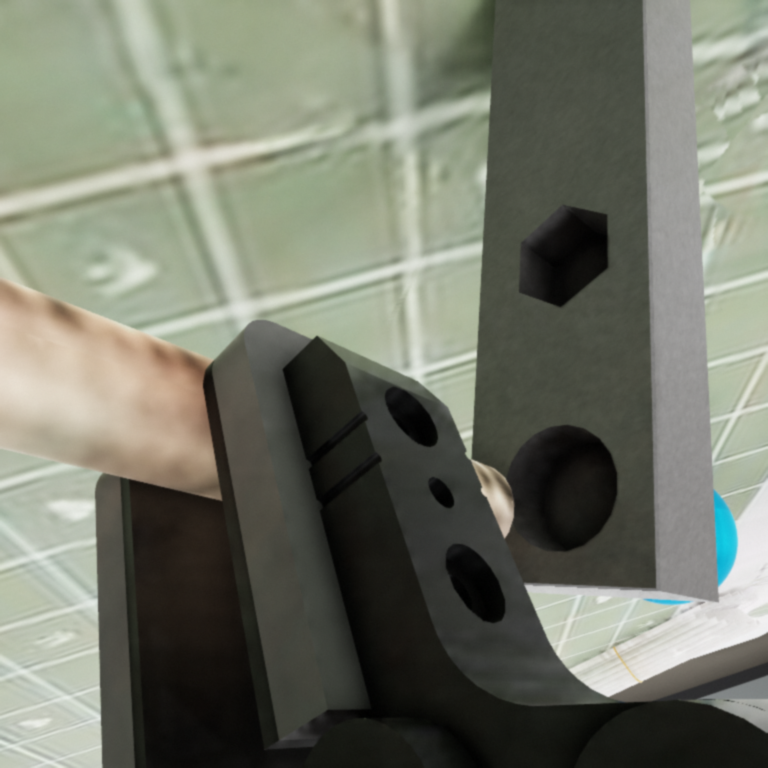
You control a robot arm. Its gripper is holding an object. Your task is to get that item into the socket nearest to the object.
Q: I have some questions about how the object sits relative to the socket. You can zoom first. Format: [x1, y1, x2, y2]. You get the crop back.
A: [350, 320, 740, 710]
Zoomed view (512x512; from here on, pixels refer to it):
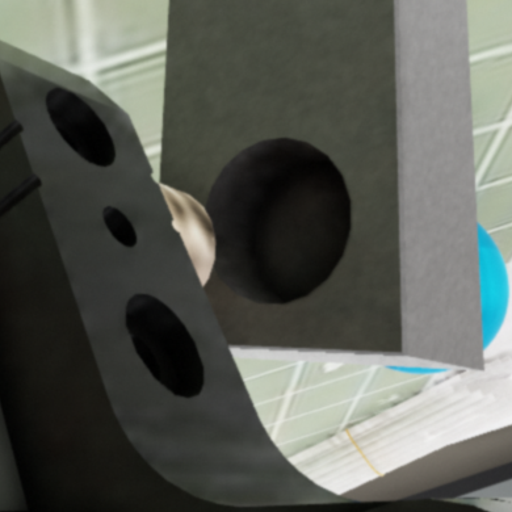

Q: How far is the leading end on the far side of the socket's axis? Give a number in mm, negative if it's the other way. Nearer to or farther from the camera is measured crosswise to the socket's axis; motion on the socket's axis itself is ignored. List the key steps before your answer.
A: Leading end at (167, 252), socket at (272, 219)
Gap along the axis ≈ 6.1 mm
Pushed straight in, it lands at (199, 260)
Its miss has a component of 60.4 px away from the camera
Scale that way ≈ 7.45 px/mm
Offset = 60.4 / 7.45 = 8.1 mm
Final answer: 8.1

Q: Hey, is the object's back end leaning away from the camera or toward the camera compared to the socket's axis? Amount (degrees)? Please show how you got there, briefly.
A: If it were straight, the object would be seen about 38° from end-on
It's seen about 38° from end-on
Its back end leans 38 - 38 = 0°
Final answer: 0°

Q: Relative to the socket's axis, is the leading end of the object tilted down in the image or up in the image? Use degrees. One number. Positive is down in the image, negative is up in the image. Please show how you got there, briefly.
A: Leading end at (167, 252)
10 mm back along its center line: (110, 234)
If it were straight, that would be at (109, 237)
The difference has a component of 2.8 px up in the image
At about 9.59 px/mm, that's 2.8 / 9.59 = 0.3 mm
Its back end leans asin(0.3 / 10) = 2° that way, so its leading end points down in the image
Final answer: 2

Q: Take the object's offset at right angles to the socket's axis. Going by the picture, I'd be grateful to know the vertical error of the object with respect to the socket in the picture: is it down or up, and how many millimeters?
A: Down, 6.8 mm

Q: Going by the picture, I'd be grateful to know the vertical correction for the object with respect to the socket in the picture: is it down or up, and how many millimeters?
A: Up, 6.8 mm

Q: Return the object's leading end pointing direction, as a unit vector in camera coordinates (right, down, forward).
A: [0.68, 0.30, 0.67]

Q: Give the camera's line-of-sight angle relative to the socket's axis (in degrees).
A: 33°
